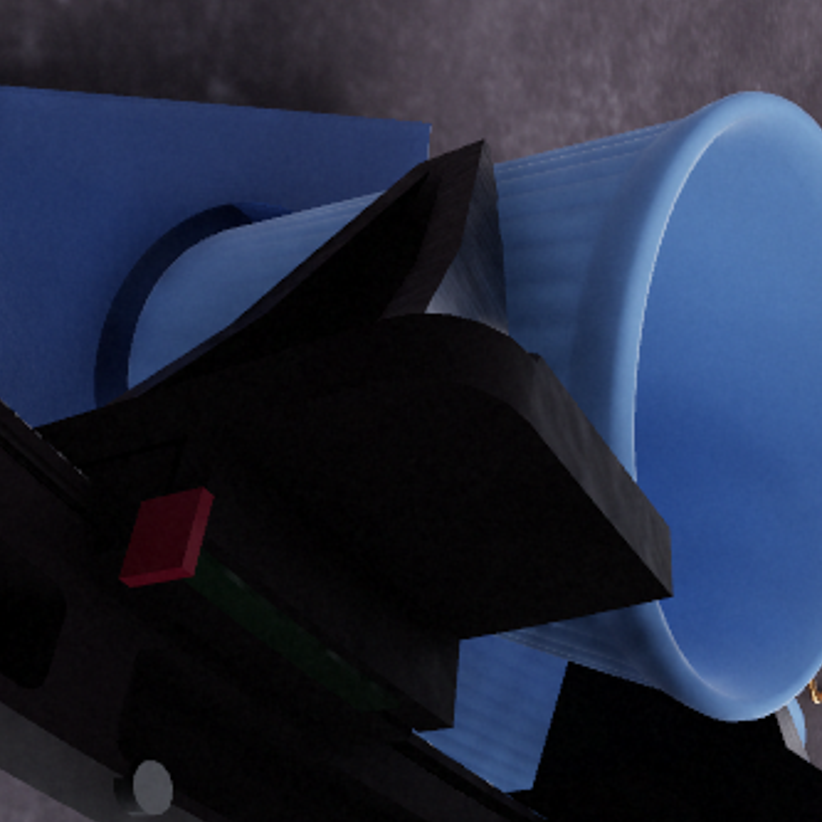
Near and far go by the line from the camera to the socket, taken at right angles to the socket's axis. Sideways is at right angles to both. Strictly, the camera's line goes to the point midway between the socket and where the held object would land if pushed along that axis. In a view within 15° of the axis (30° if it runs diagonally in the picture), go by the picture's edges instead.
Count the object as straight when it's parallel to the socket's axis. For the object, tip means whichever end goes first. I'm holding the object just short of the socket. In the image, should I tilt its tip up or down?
Up

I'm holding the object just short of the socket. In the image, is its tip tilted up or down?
Down

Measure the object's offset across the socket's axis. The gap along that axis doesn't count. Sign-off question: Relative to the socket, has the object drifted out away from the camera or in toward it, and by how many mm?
In toward the camera, 2.5 mm

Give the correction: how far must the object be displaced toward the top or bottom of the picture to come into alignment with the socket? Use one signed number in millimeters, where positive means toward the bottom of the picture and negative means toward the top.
-1.3 mm

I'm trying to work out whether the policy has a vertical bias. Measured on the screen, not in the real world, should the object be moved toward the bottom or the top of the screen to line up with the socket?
Top
